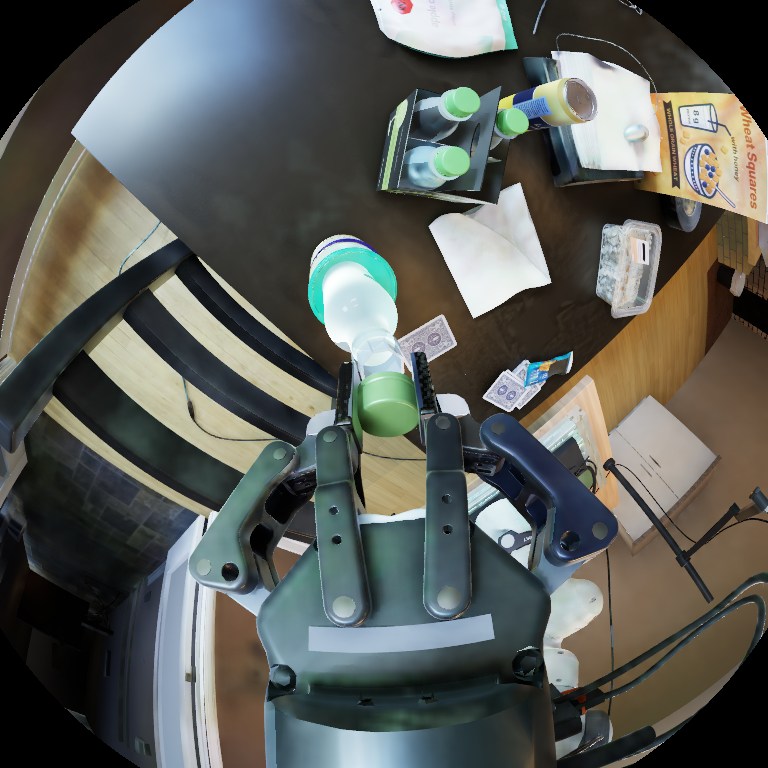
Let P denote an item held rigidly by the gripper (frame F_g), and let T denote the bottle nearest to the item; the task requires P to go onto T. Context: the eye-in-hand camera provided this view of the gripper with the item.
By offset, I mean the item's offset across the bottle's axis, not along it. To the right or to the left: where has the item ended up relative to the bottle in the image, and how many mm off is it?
To the left, 2.4 mm

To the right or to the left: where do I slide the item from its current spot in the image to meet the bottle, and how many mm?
To the right, 2.4 mm

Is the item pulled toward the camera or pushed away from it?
pushed

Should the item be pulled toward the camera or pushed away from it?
pulled

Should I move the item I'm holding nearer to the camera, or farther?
I should move it nearer.

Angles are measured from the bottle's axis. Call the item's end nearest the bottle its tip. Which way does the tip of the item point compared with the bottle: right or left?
Right

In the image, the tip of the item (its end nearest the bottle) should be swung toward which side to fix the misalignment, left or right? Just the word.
left

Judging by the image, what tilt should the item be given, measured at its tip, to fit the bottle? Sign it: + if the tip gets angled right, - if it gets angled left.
-13°

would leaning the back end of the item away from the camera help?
no

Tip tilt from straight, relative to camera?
10° toward the camera.

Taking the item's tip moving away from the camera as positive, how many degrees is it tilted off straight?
-10°
